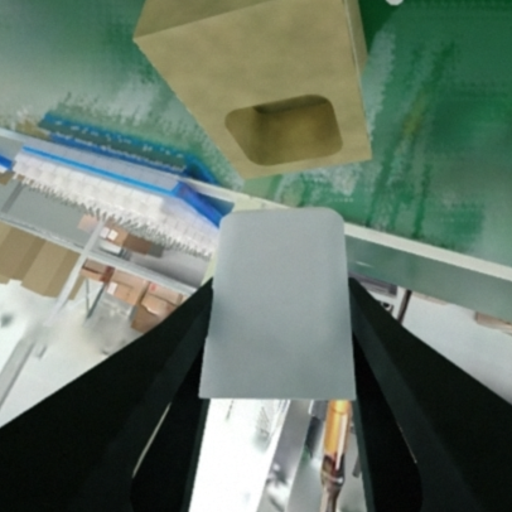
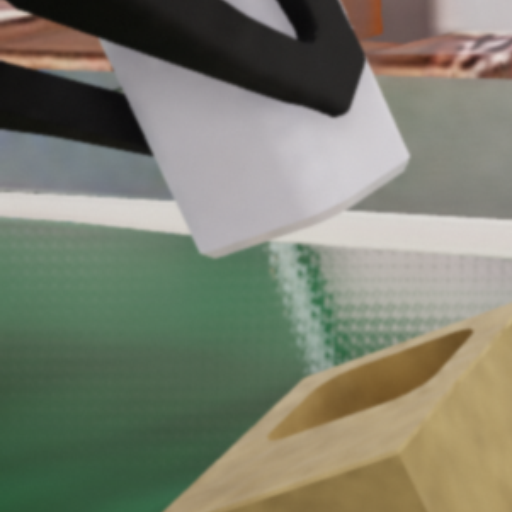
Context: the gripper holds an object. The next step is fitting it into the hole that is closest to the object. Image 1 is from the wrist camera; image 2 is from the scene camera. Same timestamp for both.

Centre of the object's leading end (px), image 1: x=285, y=228
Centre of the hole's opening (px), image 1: x=286, y=134
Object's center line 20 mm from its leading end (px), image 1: x=284, y=291
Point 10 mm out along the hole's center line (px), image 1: x=286, y=157
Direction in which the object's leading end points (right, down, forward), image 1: [0.01, -0.85, 0.52]
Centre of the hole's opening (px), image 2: x=371, y=383
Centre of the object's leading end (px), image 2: x=309, y=213
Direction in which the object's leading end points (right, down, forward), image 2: [0.40, 0.90, 0.19]
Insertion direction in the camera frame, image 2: [0.42, 0.89, 0.18]
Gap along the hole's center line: 35.4 mm
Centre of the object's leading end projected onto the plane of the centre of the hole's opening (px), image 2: x=386, y=372
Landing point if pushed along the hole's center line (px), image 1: x=285, y=142

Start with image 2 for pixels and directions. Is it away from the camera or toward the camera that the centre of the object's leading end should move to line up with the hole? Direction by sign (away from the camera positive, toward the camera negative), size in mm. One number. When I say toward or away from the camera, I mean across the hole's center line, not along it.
-3.3

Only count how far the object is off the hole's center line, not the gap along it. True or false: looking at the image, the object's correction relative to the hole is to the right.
False

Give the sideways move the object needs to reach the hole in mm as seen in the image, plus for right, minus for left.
-3.8 mm

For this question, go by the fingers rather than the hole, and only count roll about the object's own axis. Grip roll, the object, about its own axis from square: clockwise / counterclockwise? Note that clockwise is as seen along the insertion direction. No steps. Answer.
Counterclockwise

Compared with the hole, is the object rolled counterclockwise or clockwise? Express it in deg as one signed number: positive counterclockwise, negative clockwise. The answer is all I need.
-9

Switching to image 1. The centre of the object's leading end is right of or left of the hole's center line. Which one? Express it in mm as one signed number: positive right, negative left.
-0.3
